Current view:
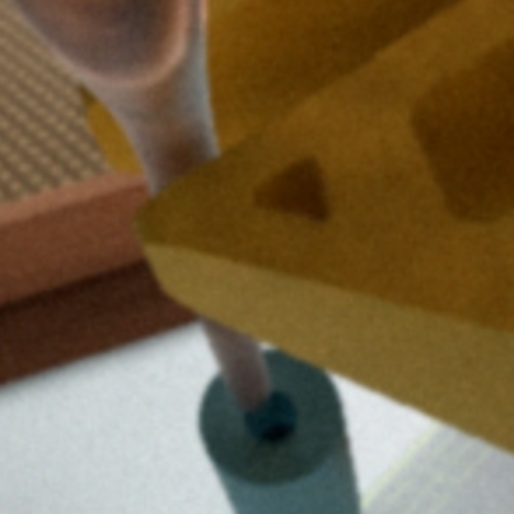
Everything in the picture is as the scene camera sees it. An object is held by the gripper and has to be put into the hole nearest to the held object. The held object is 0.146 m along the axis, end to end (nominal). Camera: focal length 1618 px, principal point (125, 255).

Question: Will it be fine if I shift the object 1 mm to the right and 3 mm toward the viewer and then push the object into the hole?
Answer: Yes. It's already straight, so go ahead.
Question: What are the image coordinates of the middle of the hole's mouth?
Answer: (270, 415)
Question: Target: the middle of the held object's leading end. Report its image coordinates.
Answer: (251, 395)
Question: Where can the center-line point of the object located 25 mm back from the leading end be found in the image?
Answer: (226, 317)
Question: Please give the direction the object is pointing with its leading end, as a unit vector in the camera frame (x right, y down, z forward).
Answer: [0.17, 0.39, 0.90]
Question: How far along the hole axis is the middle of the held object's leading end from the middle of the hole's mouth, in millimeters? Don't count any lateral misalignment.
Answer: 1 mm
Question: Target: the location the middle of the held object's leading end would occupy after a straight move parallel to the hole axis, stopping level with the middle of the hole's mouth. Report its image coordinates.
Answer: (252, 398)
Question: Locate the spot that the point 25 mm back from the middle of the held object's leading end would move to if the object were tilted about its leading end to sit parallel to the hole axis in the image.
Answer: (224, 315)
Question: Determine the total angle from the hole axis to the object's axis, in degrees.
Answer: 1
